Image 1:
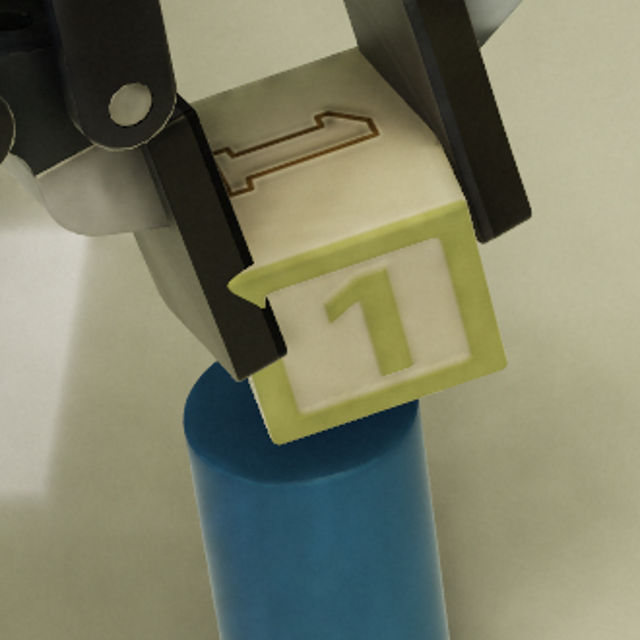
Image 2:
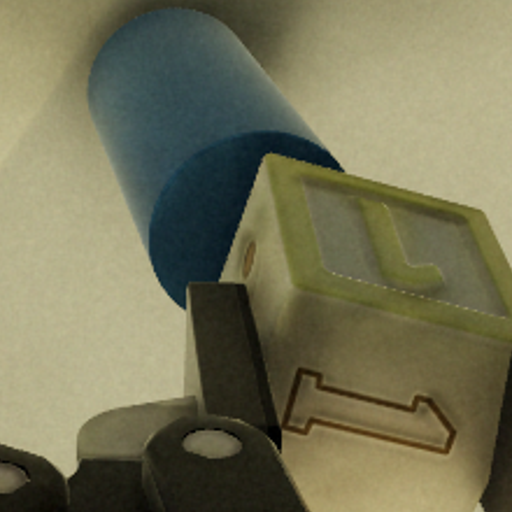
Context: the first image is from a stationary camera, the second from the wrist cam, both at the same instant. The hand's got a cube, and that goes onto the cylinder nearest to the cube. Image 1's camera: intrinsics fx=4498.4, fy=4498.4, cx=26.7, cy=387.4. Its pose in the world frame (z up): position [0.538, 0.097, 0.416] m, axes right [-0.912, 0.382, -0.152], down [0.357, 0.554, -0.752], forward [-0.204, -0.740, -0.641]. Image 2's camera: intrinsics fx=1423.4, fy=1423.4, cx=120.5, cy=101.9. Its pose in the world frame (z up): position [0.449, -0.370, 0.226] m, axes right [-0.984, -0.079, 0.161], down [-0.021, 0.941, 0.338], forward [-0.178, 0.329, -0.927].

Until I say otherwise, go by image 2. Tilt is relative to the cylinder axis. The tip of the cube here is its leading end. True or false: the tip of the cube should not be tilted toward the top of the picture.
True
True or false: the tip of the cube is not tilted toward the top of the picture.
False
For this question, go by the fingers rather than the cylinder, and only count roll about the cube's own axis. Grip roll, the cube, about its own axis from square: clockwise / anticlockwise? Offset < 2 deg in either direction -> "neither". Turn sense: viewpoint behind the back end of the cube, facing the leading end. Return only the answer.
Clockwise
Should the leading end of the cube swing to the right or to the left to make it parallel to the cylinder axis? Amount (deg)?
Left, 8 deg
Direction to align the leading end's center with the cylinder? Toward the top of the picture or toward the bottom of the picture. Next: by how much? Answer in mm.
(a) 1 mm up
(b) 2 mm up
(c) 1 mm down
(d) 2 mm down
b
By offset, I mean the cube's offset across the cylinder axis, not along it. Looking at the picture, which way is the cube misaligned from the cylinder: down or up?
Down
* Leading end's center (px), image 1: (357, 323)
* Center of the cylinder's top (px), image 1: (299, 403)
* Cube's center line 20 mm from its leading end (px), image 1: (324, 211)
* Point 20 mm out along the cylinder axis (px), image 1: (280, 277)
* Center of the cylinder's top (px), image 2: (256, 234)
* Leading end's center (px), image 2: (336, 281)
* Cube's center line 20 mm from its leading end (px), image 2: (363, 372)
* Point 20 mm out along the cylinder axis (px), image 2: (297, 305)
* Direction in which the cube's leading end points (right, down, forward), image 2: [-0.02, -0.41, 0.91]
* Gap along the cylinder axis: 10 mm
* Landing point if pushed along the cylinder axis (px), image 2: (313, 246)
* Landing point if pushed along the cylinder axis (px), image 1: (365, 388)
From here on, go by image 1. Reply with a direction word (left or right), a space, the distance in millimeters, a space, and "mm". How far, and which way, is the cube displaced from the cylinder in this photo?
right 8 mm
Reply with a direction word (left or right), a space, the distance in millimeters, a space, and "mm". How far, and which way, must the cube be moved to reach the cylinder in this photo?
left 8 mm
